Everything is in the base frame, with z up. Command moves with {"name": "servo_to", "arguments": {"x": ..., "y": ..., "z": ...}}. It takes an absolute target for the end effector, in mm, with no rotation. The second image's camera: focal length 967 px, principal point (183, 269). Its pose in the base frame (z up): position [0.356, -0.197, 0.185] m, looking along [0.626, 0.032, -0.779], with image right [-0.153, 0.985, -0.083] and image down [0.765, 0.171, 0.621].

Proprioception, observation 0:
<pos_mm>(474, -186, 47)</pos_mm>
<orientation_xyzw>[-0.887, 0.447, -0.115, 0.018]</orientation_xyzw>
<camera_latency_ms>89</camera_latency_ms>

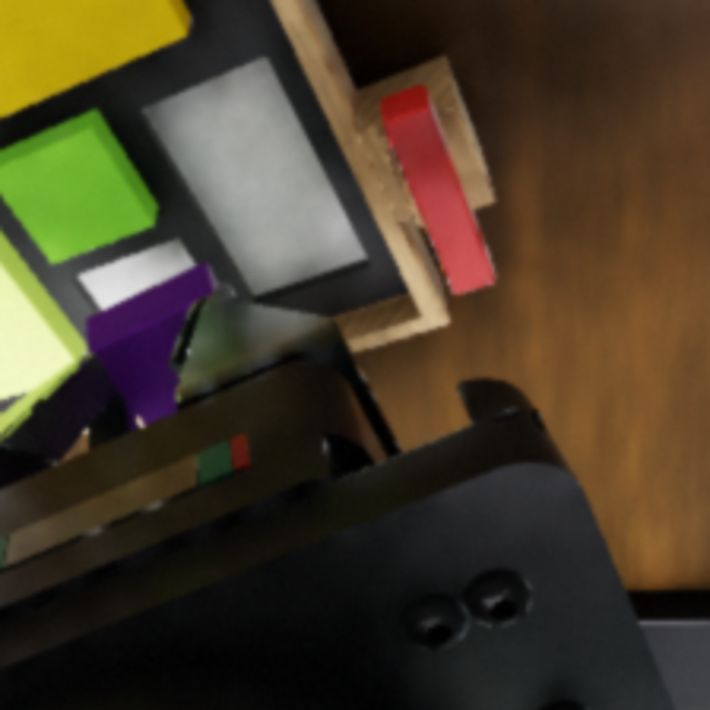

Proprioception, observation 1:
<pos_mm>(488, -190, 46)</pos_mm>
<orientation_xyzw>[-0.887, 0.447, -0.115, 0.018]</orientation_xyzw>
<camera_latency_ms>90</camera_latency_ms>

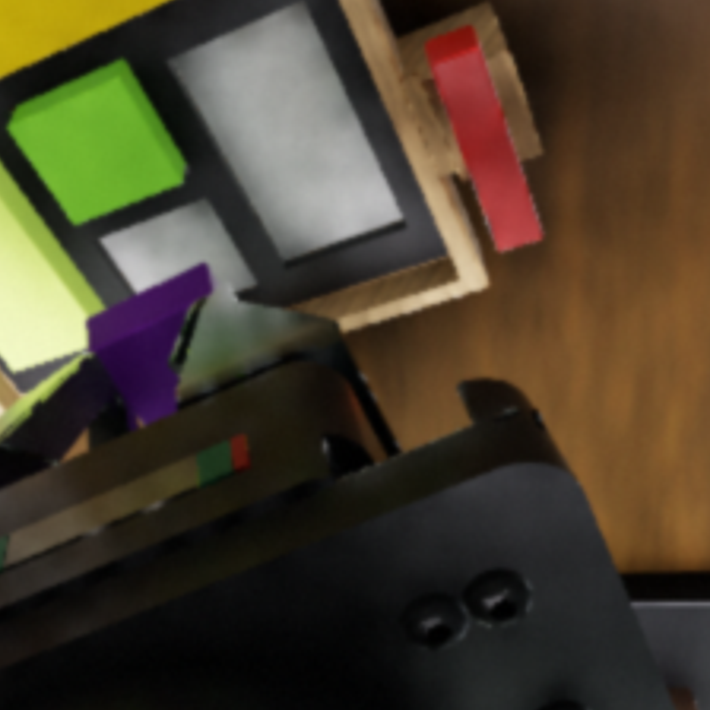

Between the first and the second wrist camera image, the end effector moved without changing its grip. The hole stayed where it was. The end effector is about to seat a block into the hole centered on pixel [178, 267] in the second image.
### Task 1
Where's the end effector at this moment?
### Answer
(488, -190, 46)
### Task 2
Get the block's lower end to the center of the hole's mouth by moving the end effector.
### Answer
{"name": "servo_to", "arguments": {"x": 495, "y": -191, "z": 16}}
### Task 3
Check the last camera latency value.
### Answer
90 ms
